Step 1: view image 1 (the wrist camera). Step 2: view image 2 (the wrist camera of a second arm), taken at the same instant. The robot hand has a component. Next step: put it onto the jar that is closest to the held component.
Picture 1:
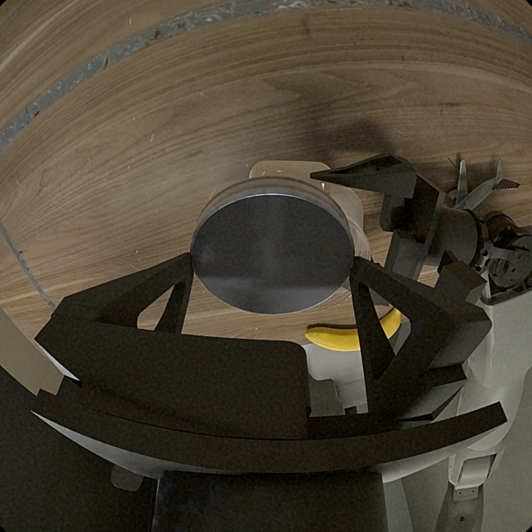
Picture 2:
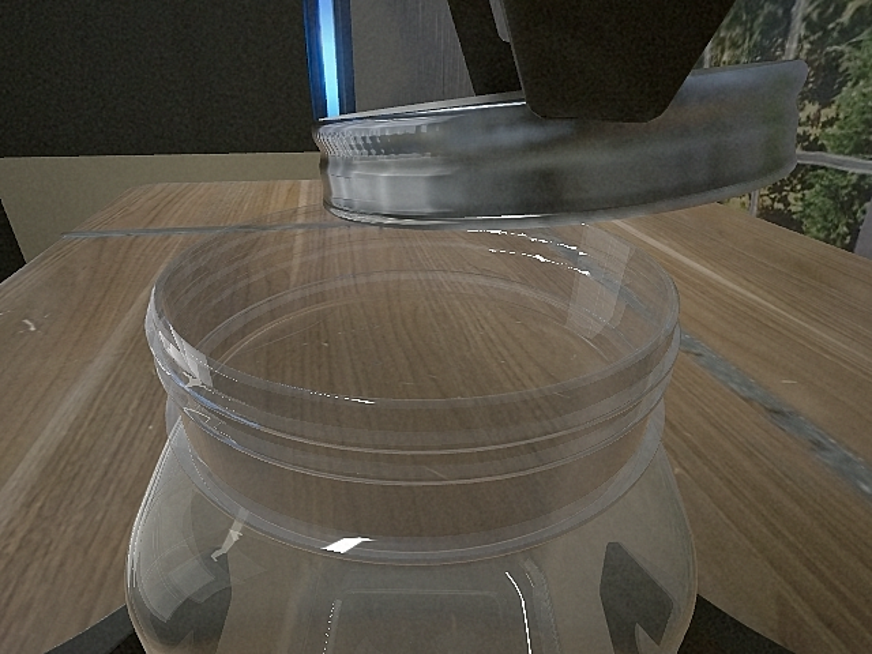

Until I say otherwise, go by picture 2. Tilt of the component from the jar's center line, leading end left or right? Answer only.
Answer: Right

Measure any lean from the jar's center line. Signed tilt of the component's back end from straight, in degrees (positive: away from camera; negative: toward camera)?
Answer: +3°

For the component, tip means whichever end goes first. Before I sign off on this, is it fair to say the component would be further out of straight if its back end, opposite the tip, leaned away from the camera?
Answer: Yes

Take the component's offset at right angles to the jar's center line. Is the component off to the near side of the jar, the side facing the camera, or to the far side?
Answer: far
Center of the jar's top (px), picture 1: (313, 271)
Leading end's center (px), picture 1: (272, 247)
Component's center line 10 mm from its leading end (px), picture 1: (272, 260)
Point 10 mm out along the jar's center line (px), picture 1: (316, 281)
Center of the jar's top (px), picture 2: (419, 256)
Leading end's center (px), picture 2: (536, 173)
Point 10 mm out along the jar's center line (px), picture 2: (419, 194)
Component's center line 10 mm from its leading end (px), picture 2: (535, 120)
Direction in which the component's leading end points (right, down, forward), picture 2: [0.12, 0.90, 0.42]
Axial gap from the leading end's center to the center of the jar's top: 8.0 mm
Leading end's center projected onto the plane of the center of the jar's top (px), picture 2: (532, 212)
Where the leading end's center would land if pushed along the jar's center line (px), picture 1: (271, 240)
